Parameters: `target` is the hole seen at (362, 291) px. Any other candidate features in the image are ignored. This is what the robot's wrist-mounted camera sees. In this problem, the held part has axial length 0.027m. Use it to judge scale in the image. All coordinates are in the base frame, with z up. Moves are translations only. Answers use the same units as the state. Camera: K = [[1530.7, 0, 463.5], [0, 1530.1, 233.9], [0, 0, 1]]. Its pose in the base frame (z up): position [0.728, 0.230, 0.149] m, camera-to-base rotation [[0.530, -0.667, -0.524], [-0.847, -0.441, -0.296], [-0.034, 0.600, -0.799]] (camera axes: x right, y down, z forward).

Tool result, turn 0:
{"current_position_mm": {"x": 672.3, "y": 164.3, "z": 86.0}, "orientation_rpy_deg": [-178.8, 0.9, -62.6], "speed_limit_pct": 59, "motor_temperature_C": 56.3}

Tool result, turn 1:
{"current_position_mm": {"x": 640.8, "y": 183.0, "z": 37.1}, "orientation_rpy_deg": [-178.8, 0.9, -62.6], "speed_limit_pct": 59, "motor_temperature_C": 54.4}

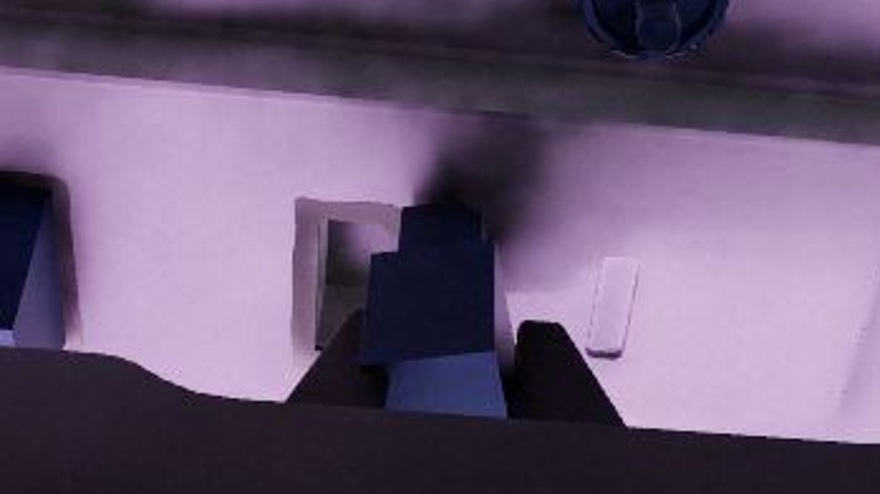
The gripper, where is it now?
{"x": 640.8, "y": 183.0, "z": 37.1}
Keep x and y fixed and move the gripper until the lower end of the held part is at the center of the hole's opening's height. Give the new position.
{"x": 640.8, "y": 183.0, "z": 35.1}
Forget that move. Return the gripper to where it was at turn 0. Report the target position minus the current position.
{"x": 31.5, "y": -18.7, "z": 48.9}
